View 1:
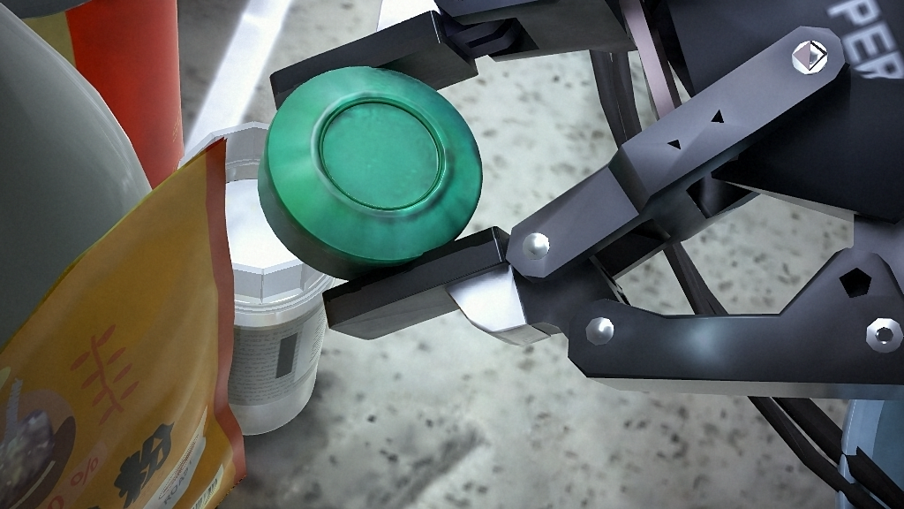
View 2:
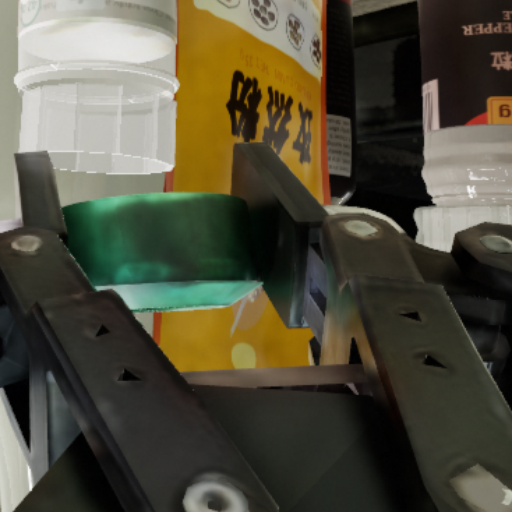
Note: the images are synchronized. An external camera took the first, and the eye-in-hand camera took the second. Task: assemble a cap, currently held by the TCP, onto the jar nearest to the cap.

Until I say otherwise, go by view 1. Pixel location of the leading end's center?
x=359, y=190
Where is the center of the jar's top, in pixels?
x=258, y=195
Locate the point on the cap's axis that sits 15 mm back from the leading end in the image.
x=374, y=159
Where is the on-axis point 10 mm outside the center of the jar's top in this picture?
x=259, y=171
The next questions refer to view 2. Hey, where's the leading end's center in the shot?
x=145, y=209
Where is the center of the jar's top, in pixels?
x=94, y=164
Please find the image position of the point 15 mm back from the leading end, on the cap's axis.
x=152, y=285
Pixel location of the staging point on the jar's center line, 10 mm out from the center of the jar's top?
x=93, y=207
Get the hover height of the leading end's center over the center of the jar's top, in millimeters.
11 mm
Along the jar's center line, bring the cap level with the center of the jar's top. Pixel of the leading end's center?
x=146, y=155
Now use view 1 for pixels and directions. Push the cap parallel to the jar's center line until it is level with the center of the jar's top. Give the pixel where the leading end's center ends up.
x=354, y=216
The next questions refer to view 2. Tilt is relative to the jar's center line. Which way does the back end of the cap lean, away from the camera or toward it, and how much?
Toward the camera, 4 degrees.
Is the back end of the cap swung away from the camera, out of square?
No
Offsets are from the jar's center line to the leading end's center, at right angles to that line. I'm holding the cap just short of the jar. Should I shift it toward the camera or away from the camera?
I should shift it away from the camera.
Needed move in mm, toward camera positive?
-17 mm
